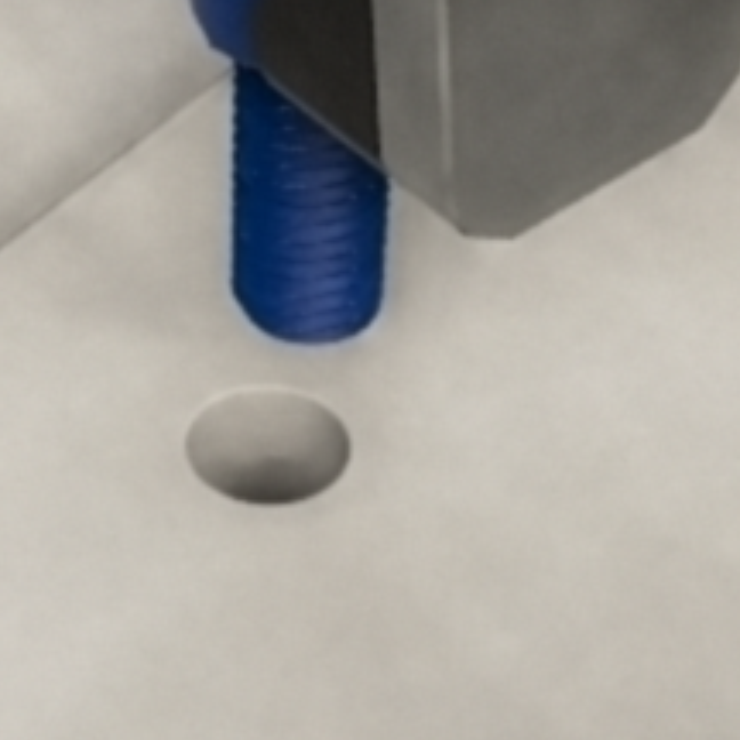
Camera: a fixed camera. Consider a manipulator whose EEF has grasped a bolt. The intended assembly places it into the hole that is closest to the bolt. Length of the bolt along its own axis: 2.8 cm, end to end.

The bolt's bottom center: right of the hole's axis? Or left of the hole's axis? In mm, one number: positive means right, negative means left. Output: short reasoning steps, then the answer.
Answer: Bottom at (306, 292), hole at (267, 443)
Gap along the axis ≈ 11.3 mm
Pushed straight in, it lands at (300, 440)
Its miss has a component of 32.5 px right
Scale that way ≈ 17.95 px/mm
Offset = 32.5 / 17.95 = 1.8 mm
Answer: 1.8
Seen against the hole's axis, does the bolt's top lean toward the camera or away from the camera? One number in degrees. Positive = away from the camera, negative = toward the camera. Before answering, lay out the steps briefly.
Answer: Bottom at (306, 292)
10 mm back along its center line: (311, 154)
If it were straight, that would be at (313, 151)
The difference has a component of 3.0 px toward the camera
At about 12.67 px/mm, that's 3.0 / 12.67 = 0.2 mm
Its top leans asin(0.2 / 10) = 1° that way, so its bottom points away from the camera
Answer: -1
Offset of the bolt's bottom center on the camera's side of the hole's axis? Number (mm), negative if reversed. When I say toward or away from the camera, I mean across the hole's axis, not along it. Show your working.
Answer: Bottom at (306, 292), hole at (267, 443)
Gap along the axis ≈ 11.3 mm
Pushed straight in, it lands at (300, 440)
Its miss has a component of 4.4 px away from the camera
Scale that way ≈ 12.76 px/mm
Offset = 4.4 / 12.76 = 0.3 mm
Answer: -0.3
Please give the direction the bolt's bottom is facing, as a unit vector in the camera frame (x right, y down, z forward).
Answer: [0.06, 0.70, 0.71]
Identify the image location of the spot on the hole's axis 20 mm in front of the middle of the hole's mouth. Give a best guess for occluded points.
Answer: (276, 174)
